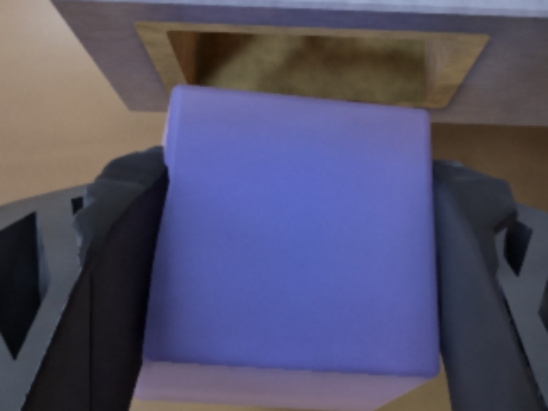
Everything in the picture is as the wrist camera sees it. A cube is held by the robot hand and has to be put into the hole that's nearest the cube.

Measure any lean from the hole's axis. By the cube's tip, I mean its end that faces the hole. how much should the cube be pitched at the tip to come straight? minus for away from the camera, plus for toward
+11°
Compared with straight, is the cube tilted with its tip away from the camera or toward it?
It's tilted with its tip away from the camera.
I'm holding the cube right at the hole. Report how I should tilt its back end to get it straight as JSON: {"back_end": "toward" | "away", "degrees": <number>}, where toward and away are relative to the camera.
{"back_end": "away", "degrees": 11}
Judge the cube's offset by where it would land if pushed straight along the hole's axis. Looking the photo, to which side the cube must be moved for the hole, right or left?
Right
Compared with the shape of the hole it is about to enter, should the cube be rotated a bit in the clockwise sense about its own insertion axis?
No
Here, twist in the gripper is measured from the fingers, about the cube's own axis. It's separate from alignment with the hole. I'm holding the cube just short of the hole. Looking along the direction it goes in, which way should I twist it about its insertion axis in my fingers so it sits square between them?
Counterclockwise
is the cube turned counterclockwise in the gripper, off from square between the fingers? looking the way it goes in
no
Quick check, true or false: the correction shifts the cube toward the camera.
True
